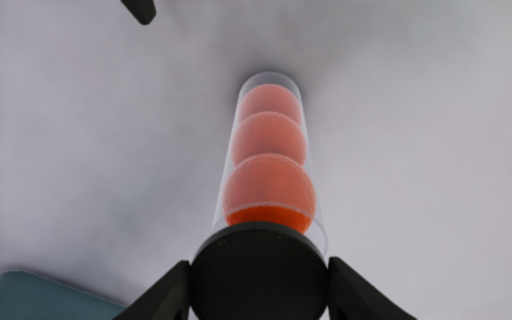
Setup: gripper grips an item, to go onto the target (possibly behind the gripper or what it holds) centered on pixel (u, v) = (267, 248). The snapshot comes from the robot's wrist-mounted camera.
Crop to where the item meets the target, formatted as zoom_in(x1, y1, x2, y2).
zoom_in(120, 40, 400, 320)
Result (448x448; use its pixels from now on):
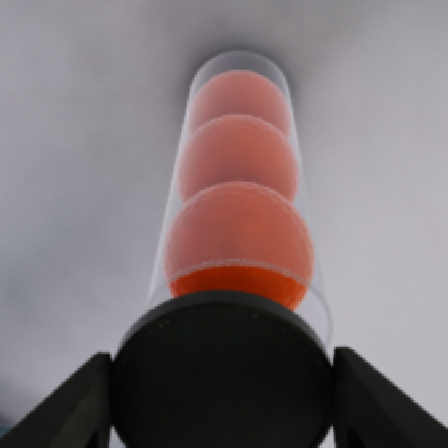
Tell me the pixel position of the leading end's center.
(221, 386)
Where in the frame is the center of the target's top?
(236, 333)
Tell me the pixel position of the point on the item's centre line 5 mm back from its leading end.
(221, 403)
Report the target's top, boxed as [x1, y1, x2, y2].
[141, 263, 332, 390]
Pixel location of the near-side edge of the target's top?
(238, 262)
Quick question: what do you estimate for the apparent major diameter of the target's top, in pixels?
192 px
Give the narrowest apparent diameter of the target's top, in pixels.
127 px
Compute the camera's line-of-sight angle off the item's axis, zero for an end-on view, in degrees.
41°
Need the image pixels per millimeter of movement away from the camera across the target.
2.7
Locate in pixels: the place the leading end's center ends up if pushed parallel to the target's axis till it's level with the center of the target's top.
(223, 325)
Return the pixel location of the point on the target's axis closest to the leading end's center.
(235, 395)
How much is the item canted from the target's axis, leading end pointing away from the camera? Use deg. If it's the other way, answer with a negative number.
15
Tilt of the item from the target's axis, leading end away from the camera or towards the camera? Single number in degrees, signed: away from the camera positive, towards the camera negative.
15
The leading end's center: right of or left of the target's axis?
left
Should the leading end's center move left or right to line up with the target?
right
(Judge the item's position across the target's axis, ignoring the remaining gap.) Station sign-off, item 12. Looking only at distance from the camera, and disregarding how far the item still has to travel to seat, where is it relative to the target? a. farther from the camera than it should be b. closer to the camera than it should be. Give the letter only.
b
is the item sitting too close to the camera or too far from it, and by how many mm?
too close to the camera, 2.9 mm
